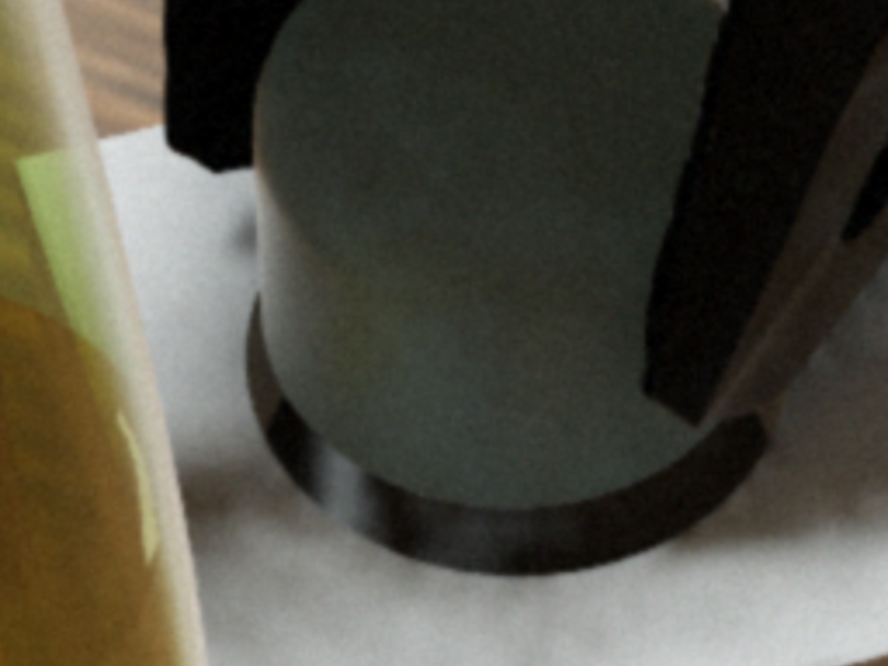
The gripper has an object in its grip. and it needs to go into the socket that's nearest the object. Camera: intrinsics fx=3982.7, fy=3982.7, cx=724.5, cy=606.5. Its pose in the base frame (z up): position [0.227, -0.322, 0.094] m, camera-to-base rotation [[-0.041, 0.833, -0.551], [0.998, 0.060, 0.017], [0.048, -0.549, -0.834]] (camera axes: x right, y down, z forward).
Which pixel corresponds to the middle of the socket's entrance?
(518, 350)

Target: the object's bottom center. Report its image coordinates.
(512, 308)

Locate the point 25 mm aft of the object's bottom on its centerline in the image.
(512, 60)

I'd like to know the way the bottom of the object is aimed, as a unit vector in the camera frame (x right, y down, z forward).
[-0.05, 0.56, 0.82]

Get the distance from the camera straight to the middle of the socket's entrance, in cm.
27.3 cm

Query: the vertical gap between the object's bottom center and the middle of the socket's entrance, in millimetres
1.8 mm

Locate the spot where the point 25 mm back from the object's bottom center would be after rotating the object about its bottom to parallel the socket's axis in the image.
(513, 65)

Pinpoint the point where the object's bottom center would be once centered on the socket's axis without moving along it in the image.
(518, 335)

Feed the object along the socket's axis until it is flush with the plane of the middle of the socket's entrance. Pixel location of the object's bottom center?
(512, 323)

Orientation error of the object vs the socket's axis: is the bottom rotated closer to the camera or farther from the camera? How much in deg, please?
closer, 1°

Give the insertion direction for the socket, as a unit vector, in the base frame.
[0.00, 0.00, -1.00]

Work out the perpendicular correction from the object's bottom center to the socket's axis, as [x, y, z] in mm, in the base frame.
[2.3, 0.6, 0.0]

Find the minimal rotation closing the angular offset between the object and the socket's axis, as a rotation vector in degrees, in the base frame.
[0, 1, 0]

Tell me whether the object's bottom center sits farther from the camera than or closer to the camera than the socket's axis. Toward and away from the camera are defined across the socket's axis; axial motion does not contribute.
farther

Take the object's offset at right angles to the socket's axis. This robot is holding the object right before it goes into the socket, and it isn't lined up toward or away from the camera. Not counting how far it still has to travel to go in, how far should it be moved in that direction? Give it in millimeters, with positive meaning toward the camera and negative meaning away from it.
+2.3 mm

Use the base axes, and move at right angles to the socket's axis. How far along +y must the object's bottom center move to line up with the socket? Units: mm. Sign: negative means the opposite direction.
0.6
